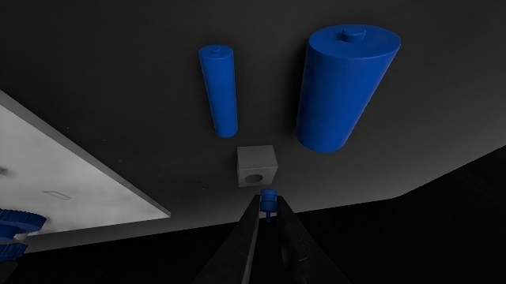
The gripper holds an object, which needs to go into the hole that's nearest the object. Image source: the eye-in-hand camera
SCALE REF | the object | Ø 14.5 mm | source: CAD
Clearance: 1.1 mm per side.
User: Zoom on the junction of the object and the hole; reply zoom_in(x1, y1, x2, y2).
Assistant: zoom_in(210, 150, 310, 250)
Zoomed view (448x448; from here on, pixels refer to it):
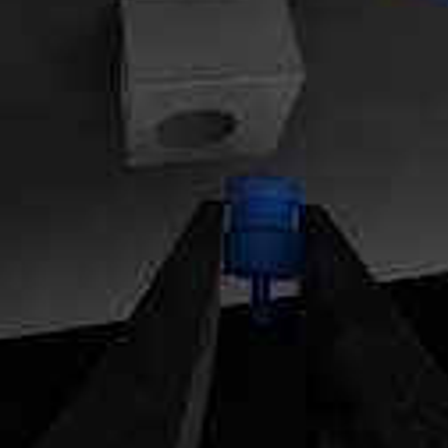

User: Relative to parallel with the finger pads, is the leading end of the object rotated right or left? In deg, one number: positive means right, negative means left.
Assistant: 0

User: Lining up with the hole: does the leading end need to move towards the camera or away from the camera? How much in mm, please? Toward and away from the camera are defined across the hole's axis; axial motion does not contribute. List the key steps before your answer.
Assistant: Leading end at (261, 184), hole at (194, 129)
Gap along the axis ≈ 14.4 mm
Pushed straight in, it lands at (247, 111)
Its miss has a component of 8.6 px towards the camera
Scale that way ≈ 2.27 px/mm
Offset = 8.6 / 2.27 = 3.8 mm
=> Away, 3.8 mm

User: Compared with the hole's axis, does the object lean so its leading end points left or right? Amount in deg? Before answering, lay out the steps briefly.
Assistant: Leading end at (261, 184)
20 mm back along its center line: (259, 308)
If it were straight, that would be at (286, 304)
The difference has a component of 26.3 px left
At about 6.18 px/mm, that's 26.3 / 6.18 = 4.3 mm
Its back end leans asin(4.3 / 20) = 12° that way, so its leading end points right
=> Right, 12°
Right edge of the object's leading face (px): (303, 186)
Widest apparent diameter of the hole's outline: 85 px
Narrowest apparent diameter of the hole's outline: 37 px
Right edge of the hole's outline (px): (236, 122)
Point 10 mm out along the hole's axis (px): (202, 178)
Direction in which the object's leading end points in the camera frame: [0.07, -0.86, 0.51]
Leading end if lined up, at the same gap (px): (205, 202)
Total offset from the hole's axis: 11.2 mm
